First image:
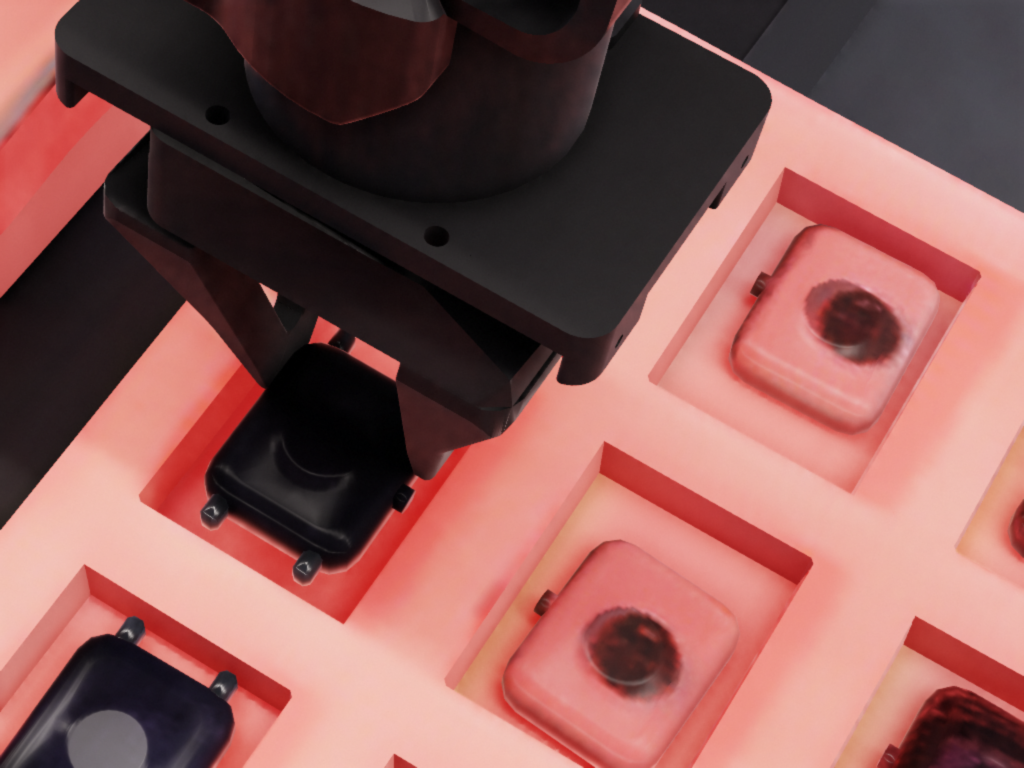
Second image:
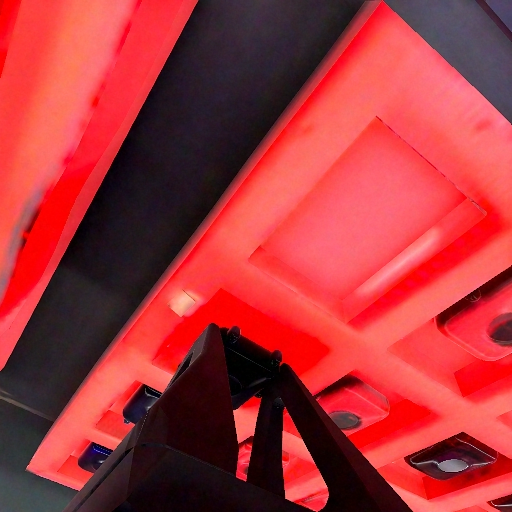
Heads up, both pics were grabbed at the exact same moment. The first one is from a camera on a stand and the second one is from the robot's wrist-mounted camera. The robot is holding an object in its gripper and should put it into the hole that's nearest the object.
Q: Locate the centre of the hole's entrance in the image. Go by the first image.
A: (327, 442)

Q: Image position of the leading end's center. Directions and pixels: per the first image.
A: (324, 464)

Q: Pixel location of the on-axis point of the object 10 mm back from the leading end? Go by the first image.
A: (325, 441)

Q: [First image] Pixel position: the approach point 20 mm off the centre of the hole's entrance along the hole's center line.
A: (328, 397)

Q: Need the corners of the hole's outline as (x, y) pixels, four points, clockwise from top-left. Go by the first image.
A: (313, 271), (512, 389), (342, 628), (134, 499)

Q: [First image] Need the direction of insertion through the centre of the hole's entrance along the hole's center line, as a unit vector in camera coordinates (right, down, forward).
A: [-0.08, 0.46, 0.89]

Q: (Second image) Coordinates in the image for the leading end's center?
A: (227, 364)

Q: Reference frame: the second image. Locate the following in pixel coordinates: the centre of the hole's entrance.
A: (229, 355)

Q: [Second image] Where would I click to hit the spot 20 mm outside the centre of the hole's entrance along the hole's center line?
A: (220, 395)

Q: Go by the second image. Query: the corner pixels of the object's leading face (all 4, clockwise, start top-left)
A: (219, 320), (286, 358), (233, 401), (172, 370)

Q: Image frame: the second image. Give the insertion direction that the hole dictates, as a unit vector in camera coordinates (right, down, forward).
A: [0.10, -0.56, 0.82]

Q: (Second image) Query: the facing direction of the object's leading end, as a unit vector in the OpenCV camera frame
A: [0.08, -0.54, 0.84]

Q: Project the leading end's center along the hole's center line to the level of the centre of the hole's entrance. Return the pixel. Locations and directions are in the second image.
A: (227, 362)

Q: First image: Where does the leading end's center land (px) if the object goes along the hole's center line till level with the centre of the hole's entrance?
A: (324, 466)

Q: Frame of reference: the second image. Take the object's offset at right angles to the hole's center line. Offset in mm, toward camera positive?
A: -5.2 mm

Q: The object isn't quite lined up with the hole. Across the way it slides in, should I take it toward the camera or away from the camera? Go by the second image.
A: toward

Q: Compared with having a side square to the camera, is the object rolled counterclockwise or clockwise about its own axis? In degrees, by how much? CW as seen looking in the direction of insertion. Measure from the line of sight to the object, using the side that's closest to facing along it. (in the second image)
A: Clockwise, 26°

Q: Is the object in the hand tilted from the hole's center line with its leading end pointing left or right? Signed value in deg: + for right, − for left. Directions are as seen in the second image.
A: -1

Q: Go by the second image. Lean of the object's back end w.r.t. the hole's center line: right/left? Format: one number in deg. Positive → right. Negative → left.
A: 1

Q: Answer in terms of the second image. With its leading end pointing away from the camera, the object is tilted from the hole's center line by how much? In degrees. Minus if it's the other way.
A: 1

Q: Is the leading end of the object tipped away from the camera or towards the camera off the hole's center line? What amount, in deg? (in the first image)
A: Towards, 1°
